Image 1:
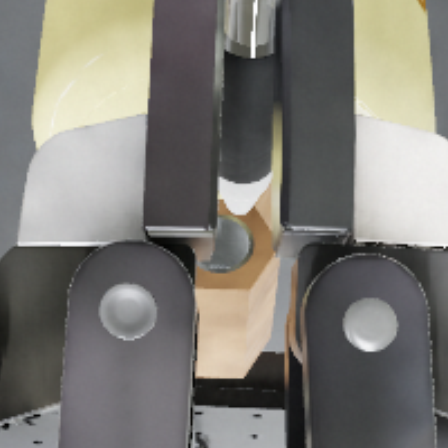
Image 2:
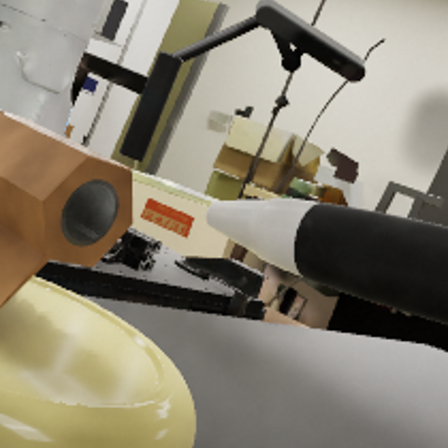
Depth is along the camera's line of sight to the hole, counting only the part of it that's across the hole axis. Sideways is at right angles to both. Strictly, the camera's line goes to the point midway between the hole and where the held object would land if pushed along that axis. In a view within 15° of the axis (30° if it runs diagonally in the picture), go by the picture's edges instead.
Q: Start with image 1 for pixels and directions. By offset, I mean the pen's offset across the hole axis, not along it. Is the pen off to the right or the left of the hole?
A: It's off to the right.
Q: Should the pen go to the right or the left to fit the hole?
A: It should go to the left.
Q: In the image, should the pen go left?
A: Yes
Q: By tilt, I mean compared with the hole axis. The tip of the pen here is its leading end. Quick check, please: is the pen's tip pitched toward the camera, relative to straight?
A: No
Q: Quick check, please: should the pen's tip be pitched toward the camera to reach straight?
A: Yes
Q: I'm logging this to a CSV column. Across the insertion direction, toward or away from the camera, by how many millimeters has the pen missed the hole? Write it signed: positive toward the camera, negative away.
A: 10.0
